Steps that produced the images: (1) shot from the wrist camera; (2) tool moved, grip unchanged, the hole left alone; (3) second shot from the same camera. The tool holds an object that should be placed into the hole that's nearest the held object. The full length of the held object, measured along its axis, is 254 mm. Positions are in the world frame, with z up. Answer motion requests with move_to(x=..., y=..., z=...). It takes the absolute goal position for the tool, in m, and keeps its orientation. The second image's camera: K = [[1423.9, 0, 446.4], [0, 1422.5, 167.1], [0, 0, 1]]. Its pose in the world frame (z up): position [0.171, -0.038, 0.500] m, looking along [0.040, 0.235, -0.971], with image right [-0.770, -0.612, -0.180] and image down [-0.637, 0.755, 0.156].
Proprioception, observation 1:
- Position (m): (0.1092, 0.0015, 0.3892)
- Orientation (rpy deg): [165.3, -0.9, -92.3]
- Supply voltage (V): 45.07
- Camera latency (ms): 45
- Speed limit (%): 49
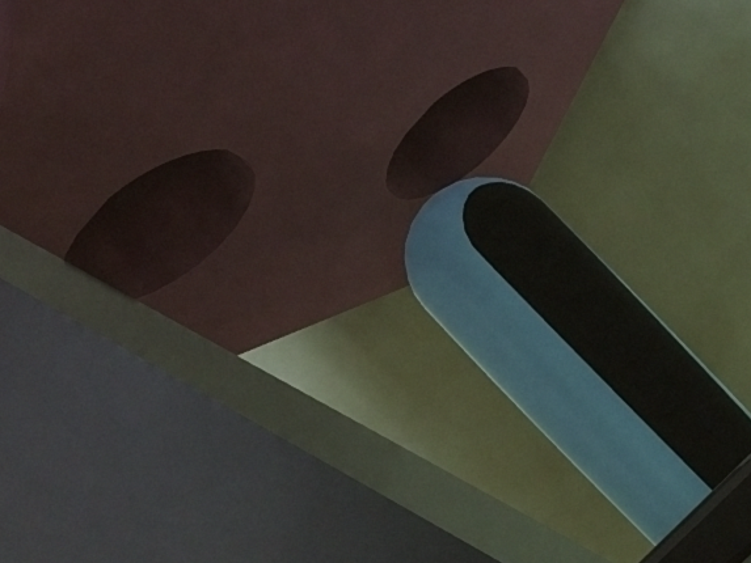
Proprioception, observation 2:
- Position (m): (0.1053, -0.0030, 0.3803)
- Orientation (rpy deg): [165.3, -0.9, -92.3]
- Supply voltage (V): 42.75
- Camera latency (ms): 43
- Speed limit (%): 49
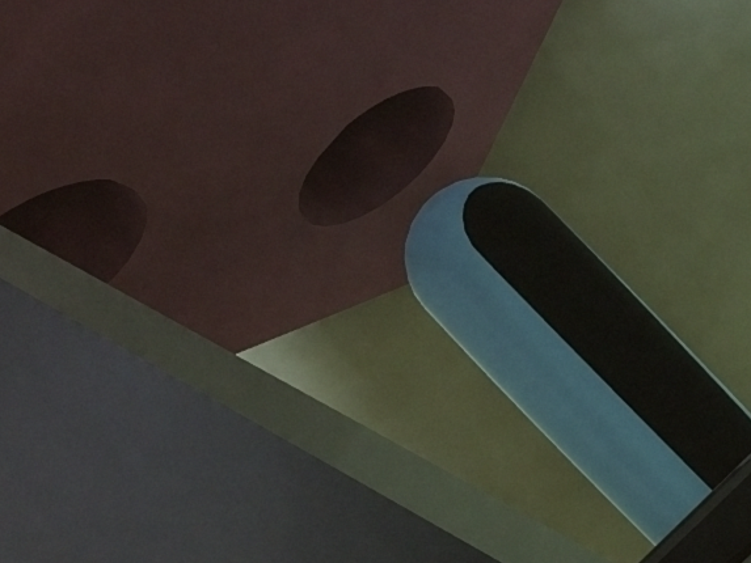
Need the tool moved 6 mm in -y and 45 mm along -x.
move_to(x=0.0603, y=-0.0090, z=0.3803)

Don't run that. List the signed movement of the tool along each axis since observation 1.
(-0.0039, -0.0045, -0.0089)

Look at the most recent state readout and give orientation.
[165.3, -0.9, -92.3]
